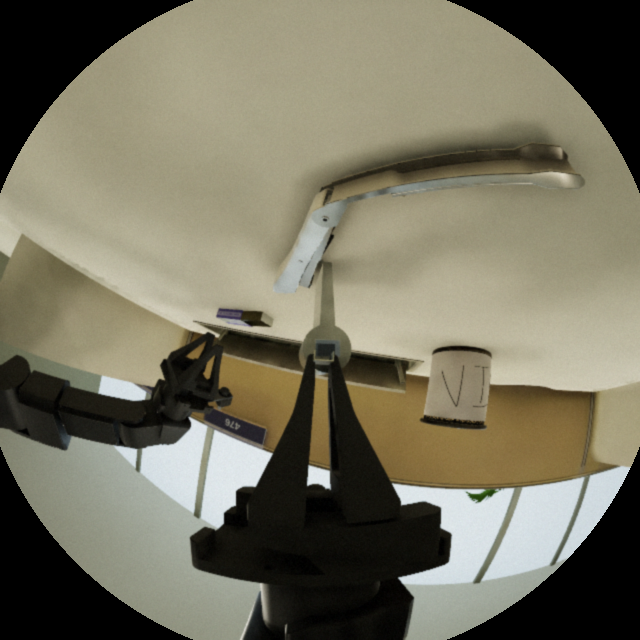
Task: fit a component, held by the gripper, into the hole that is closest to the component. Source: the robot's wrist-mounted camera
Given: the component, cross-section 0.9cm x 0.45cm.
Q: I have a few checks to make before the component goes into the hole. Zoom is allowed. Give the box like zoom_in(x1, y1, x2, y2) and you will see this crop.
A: zoom_in(270, 330, 370, 430)
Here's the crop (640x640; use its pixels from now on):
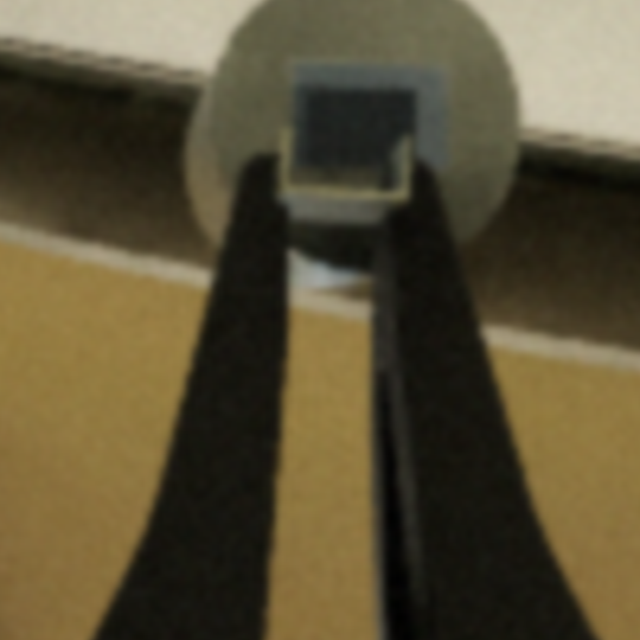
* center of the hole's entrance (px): (369, 116)
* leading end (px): (329, 195)
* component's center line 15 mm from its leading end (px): (338, 178)
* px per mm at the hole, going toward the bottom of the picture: 11.3
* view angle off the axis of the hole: 13°
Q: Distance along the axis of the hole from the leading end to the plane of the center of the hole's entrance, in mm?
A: Can't tell exactly when looking along the axis: roughly 0 to 11 mm. A side view would help.
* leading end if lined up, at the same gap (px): (371, 115)
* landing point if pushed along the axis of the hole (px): (328, 196)
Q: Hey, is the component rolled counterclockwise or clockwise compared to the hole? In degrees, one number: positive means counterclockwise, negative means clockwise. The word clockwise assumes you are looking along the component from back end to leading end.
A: -3
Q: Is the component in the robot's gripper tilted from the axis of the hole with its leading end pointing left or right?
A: right
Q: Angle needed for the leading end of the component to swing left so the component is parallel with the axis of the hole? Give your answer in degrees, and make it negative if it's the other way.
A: 6
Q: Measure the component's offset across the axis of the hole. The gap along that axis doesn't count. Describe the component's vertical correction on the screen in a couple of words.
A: Move it up
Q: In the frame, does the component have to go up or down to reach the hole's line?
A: It has to go up in the frame.
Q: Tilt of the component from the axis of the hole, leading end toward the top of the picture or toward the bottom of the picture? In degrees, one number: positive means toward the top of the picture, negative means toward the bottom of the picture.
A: 0
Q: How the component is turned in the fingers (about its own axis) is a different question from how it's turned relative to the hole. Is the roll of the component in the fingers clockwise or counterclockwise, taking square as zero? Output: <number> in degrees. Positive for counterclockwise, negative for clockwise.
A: -2
